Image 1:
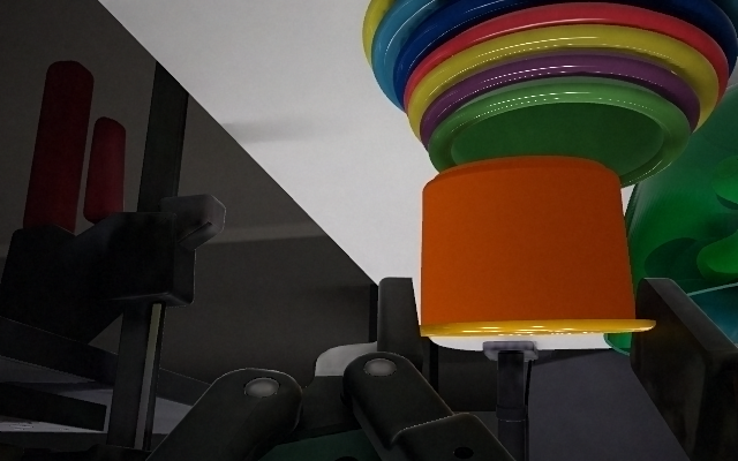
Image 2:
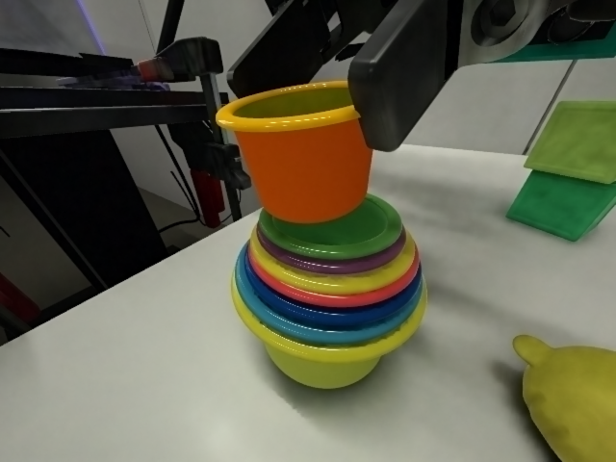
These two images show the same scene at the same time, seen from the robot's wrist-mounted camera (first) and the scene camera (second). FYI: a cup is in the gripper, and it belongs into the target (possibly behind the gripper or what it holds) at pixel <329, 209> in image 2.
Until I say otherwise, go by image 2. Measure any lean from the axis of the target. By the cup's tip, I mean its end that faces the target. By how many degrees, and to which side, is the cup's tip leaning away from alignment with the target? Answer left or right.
5.6 degrees, right
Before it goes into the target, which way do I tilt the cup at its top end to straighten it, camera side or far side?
Far side
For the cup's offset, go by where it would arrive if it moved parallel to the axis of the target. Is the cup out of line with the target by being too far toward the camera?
No
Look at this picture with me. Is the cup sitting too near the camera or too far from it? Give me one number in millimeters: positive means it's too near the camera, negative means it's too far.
-4.7 mm
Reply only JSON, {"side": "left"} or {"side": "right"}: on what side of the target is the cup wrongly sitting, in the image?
{"side": "left"}
